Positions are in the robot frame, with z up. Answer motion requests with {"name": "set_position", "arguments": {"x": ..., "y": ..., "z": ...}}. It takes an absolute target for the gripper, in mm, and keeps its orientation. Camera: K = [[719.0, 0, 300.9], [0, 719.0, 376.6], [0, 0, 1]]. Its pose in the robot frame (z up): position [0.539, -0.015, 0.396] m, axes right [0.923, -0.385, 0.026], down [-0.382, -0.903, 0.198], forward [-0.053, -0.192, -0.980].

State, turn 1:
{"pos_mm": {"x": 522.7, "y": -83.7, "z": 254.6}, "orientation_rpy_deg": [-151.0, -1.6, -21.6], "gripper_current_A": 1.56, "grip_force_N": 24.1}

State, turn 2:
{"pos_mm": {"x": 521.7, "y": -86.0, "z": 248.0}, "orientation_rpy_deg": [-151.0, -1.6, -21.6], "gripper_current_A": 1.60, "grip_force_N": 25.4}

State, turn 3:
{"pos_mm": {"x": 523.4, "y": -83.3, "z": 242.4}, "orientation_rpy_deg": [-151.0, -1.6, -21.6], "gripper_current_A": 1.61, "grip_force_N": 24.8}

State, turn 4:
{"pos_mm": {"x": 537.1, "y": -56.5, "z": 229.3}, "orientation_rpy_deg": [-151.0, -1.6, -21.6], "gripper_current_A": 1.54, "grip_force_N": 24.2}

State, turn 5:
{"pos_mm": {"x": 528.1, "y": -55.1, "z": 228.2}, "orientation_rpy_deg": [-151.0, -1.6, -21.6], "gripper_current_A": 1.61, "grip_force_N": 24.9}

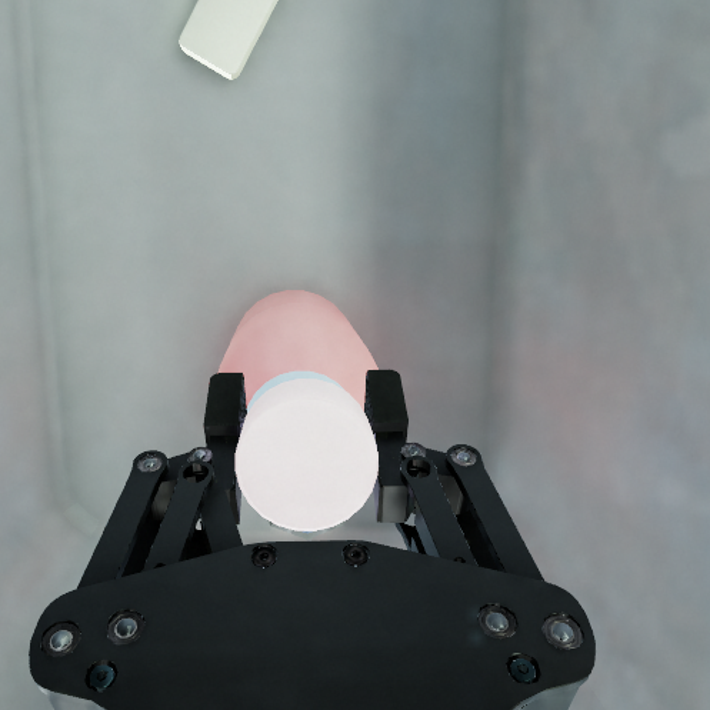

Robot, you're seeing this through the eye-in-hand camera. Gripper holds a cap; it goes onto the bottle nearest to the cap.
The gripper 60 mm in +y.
{"name": "set_position", "arguments": {"x": 528.1, "y": 4.9, "z": 228.2}}
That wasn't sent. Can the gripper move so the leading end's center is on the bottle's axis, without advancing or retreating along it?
{"name": "set_position", "arguments": {"x": 523.4, "y": -67.1, "z": 228.2}}
